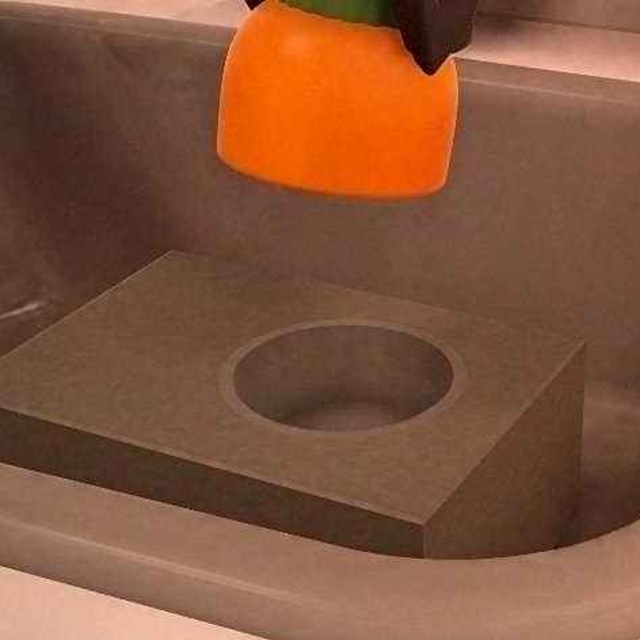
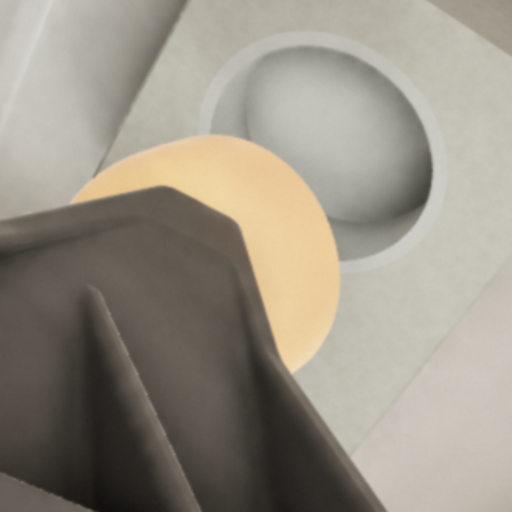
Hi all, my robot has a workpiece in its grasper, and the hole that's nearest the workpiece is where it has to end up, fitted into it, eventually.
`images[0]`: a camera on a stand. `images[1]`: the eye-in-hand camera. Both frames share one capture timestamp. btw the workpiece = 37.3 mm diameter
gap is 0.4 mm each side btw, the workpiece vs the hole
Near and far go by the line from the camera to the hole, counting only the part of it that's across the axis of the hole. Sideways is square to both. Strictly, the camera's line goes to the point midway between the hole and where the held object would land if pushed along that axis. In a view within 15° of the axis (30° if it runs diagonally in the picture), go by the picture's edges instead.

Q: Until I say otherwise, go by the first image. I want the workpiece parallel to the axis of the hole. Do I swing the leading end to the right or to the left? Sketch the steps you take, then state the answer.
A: Leading end at [330, 166]
20 mm back along its center line: [347, 40]
If it were straight, that would be at [326, 42]
The difference has a component of 20.6 px to the right
At about 6.5 px/mm, that's 20.6 / 6.5 = 3.2 mm
Its rear end leans asin(3.2 / 20) = 9° that way, so its leading end points to the left
So: Right
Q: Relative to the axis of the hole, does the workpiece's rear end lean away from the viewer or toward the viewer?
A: Away
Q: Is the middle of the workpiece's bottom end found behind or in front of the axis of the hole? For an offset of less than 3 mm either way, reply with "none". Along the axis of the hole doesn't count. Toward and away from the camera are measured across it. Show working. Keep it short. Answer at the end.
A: The first image: leading end at [330, 166], hole at [342, 374]
The second image: leading end at [223, 260], hole at [317, 157]
Let g be the gap along the axis, d the offset away from the first image's camera, and s the offset to the right in the first image
s ≈ -0.9 mm
In the first image it looks 33.4 mm out along the axis: 0.88 g + 0.47 d = 33.4
In the second image it looks 0.3 mm across the axis (right is positive): -0.78 d - 0.62 s = 0.3
Solving: g = 37.8 mm, d = 0.3 mm
So: none
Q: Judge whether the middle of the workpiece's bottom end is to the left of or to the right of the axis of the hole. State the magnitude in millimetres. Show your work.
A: Leading end at [330, 166], hole at [342, 374]
Gap along the axis ≈ 37.7 mm
Pushed straight in, it lands at [337, 373]
Its miss has a component of 5.2 px to the left
Scale that way ≈ 5.84 px/mm
Offset = 5.2 / 5.84 = 0.9 mm
So: 0.9 mm left
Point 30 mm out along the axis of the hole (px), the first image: [337, 211]
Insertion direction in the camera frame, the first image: [0.00, 0.87, 0.48]
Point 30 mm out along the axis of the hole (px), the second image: [246, 233]
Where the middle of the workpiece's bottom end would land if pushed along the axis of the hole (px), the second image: [314, 162]
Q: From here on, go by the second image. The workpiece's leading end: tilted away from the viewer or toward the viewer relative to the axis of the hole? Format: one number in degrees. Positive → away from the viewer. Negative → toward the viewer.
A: +3
